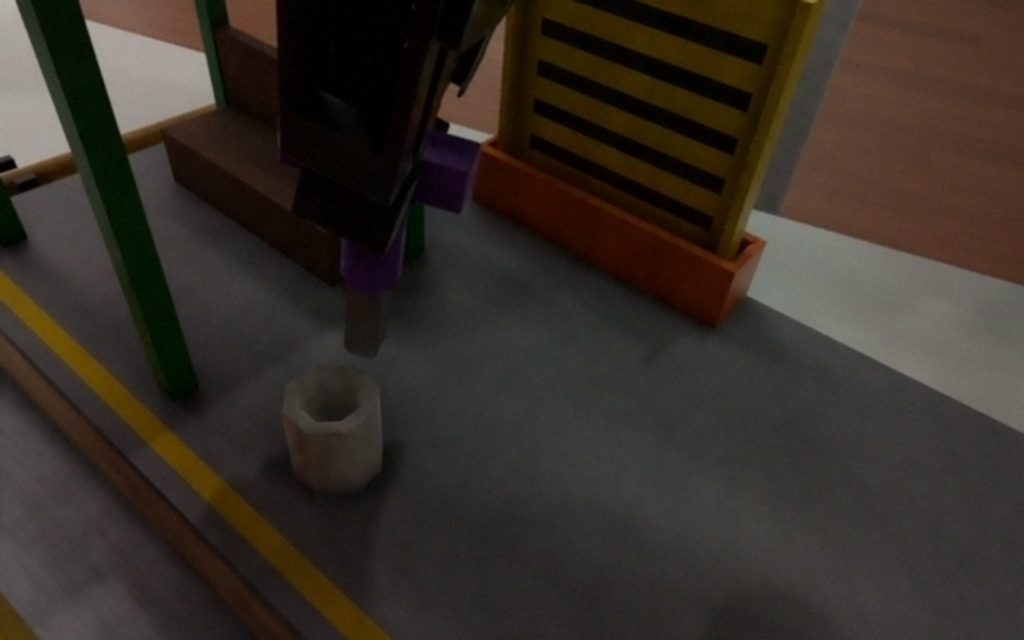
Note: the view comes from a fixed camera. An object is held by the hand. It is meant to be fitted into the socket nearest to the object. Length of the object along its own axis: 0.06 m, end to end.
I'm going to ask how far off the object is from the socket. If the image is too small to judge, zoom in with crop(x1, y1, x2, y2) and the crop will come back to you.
crop(260, 210, 510, 460)
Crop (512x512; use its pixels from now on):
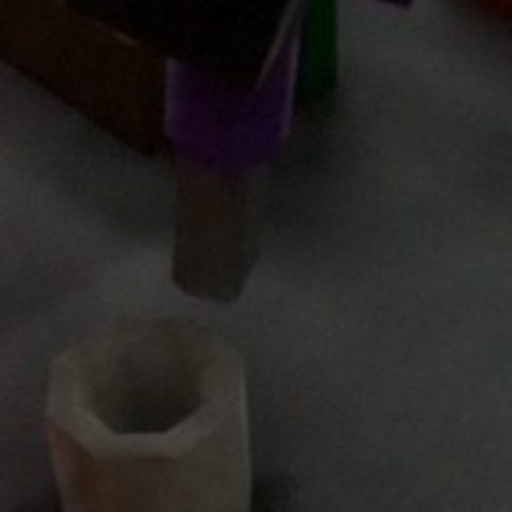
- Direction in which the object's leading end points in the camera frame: [-0.20, 0.70, 0.68]
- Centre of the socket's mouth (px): (145, 382)
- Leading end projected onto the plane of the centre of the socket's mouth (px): (218, 331)
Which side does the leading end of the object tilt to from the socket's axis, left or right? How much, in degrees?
Left, 6°
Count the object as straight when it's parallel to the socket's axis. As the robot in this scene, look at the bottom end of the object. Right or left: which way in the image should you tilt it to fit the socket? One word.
right
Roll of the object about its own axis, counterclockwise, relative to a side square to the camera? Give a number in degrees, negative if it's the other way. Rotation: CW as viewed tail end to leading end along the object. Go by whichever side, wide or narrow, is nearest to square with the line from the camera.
-16
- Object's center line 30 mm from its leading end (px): (230, 90)
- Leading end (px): (214, 284)
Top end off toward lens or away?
toward
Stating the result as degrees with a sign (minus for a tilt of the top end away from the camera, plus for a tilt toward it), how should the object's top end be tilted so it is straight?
-4°
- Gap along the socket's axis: 8 mm
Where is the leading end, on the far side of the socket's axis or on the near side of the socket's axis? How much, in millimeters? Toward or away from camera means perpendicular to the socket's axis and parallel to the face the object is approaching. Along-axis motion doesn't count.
Far side, 7 mm
